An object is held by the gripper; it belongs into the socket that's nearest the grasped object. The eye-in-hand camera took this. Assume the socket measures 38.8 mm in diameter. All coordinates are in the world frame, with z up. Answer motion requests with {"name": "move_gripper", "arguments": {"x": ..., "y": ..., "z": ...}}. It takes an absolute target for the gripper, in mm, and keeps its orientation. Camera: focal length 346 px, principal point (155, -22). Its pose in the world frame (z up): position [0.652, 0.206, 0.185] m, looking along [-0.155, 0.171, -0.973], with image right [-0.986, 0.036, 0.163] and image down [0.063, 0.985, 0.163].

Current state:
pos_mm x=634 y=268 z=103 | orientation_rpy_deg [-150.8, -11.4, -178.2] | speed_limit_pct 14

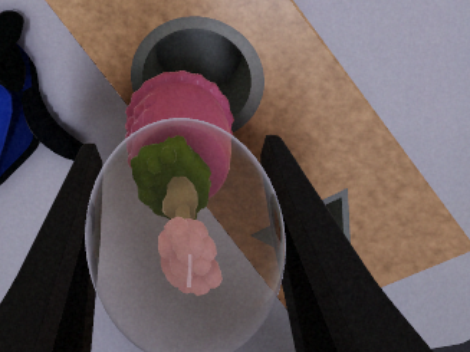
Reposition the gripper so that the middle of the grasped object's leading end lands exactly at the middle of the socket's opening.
{"name": "move_gripper", "arguments": {"x": 627, "y": 255, "z": 101}}

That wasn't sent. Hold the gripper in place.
{"name": "move_gripper", "arguments": {"x": 634, "y": 268, "z": 103}}

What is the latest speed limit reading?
14%
